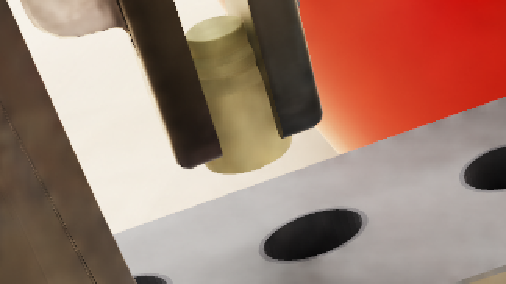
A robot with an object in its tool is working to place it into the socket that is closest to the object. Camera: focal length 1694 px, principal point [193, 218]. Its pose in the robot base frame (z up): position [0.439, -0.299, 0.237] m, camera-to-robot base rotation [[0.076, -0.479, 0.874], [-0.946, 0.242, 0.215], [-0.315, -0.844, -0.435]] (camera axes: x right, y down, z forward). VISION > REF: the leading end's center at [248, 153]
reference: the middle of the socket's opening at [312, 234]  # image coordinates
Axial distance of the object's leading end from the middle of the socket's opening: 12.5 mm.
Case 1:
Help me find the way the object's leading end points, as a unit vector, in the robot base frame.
[0.11, 0.07, -0.99]

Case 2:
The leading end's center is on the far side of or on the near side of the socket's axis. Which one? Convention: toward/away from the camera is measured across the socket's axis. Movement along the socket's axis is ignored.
Far side

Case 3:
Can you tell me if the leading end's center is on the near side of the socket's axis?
No

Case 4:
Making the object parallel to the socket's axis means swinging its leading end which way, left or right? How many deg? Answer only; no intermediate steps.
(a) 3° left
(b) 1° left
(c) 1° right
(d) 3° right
d

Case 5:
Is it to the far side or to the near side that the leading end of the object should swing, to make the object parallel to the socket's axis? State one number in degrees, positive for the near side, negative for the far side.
7

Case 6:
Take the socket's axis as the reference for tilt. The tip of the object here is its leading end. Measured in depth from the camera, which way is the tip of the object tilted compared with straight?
Away from the camera

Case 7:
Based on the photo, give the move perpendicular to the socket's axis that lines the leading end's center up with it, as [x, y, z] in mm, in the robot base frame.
[-6.4, -6.4, 0.0]

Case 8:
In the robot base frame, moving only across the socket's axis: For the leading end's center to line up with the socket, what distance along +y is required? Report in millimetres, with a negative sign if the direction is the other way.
-6.4

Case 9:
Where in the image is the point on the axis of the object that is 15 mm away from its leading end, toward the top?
[224, 68]

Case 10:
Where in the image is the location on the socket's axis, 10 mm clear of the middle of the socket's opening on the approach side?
[293, 177]

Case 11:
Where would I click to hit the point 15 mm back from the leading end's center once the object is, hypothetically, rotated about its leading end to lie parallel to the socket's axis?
[217, 65]

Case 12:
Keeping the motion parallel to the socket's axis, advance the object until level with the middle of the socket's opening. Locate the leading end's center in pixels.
[273, 224]

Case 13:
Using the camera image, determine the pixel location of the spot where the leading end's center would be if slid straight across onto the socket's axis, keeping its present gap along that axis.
[288, 162]
